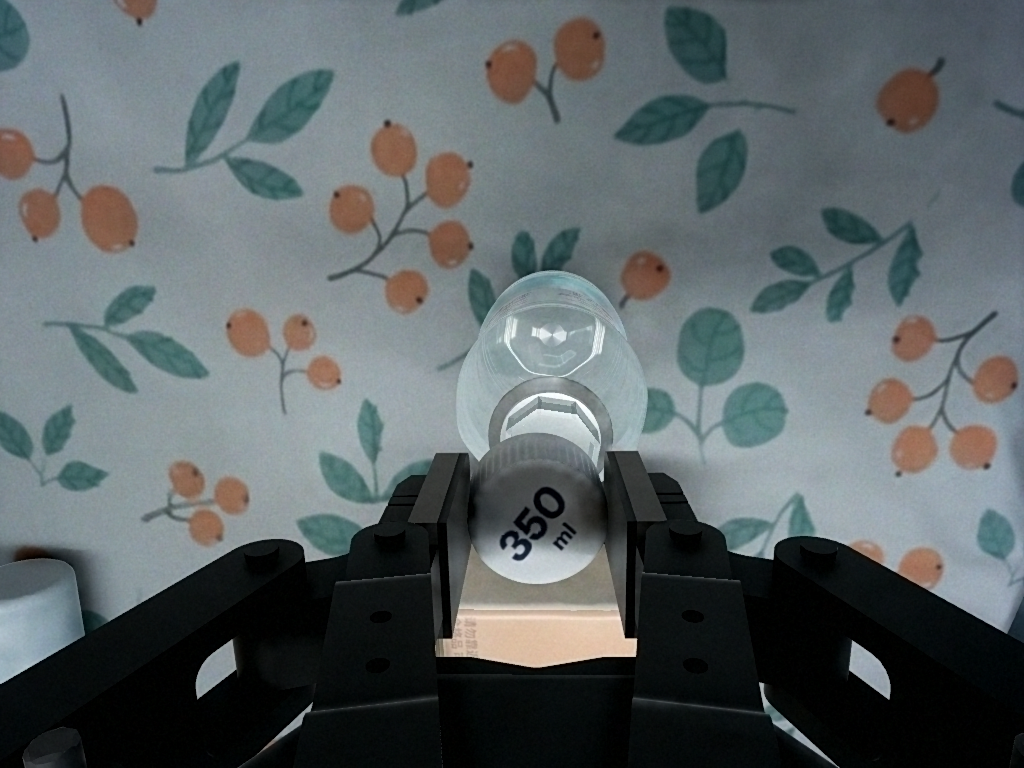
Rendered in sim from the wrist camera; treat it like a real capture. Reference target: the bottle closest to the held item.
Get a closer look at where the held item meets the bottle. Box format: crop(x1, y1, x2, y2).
crop(410, 380, 650, 620)
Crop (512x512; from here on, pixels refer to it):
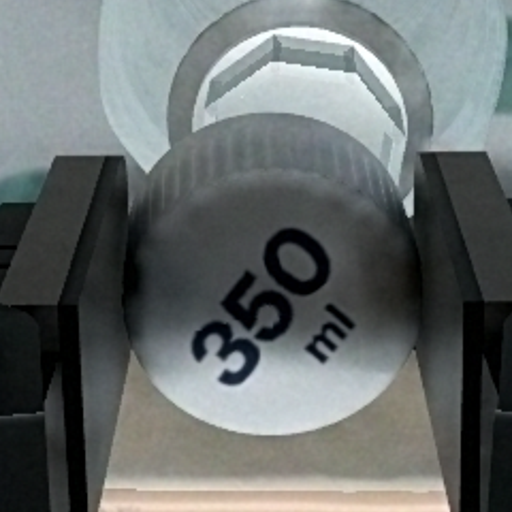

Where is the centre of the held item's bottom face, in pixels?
(267, 241)

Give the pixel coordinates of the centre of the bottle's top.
(298, 163)

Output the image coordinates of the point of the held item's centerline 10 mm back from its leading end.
(272, 288)

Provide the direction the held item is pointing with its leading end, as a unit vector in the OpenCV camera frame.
[-0.02, -0.32, 0.95]

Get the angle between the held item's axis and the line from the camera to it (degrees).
28

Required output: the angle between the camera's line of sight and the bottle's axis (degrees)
20

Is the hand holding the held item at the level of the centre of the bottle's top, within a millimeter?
No

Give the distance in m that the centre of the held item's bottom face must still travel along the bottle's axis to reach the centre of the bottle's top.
0.0131 m

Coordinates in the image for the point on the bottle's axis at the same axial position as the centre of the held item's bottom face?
(298, 206)

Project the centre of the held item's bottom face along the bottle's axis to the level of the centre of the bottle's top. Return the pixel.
(270, 195)

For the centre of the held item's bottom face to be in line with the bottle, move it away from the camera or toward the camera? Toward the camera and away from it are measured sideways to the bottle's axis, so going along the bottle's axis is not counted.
Toward

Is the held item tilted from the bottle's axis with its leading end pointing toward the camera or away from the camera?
Toward

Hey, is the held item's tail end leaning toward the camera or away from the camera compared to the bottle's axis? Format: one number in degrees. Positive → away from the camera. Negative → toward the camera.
+4

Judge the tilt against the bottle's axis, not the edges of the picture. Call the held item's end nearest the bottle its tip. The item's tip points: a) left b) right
a

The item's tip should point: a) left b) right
b

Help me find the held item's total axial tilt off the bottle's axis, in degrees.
6
